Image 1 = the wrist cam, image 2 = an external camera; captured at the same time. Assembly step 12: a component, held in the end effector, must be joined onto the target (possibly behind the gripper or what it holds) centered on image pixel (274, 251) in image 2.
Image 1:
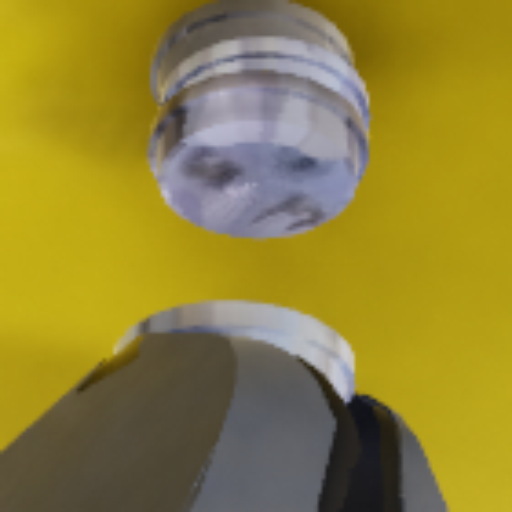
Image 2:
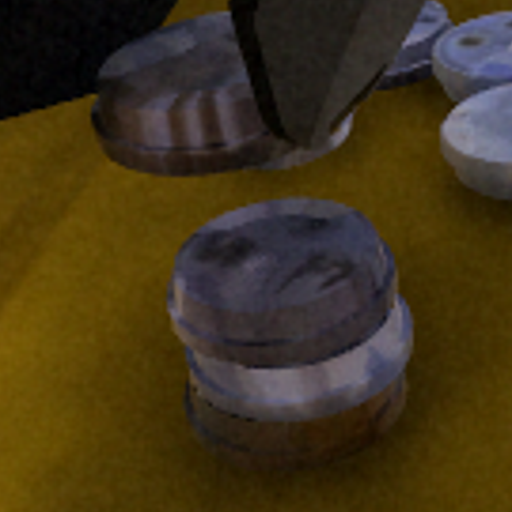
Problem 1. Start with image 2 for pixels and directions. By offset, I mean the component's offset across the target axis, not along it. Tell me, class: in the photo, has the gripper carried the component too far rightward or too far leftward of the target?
It has carried it too far leftward.
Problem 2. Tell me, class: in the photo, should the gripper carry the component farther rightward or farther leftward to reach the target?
It should carry it farther rightward.
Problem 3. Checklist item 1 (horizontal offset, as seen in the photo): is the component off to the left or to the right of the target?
Left
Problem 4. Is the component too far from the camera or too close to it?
Too close to the camera, by 5 mm.
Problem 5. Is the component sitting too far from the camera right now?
No
